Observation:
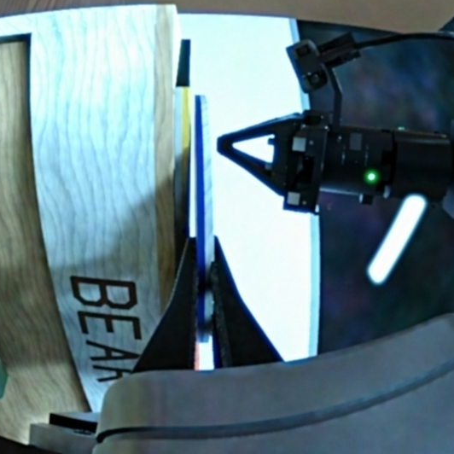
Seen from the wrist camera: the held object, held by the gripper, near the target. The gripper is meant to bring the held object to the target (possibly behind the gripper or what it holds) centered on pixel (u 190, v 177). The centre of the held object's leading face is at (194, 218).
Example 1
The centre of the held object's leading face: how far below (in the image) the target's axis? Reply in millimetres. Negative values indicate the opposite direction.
+25.1
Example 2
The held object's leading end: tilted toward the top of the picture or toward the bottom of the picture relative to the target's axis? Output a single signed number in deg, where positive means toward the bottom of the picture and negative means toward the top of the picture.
+1
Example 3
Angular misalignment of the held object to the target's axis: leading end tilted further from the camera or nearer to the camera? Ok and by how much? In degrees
0 degrees
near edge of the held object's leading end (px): (196, 232)
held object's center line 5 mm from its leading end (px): (203, 218)
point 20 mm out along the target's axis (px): (222, 177)
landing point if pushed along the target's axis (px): (190, 218)
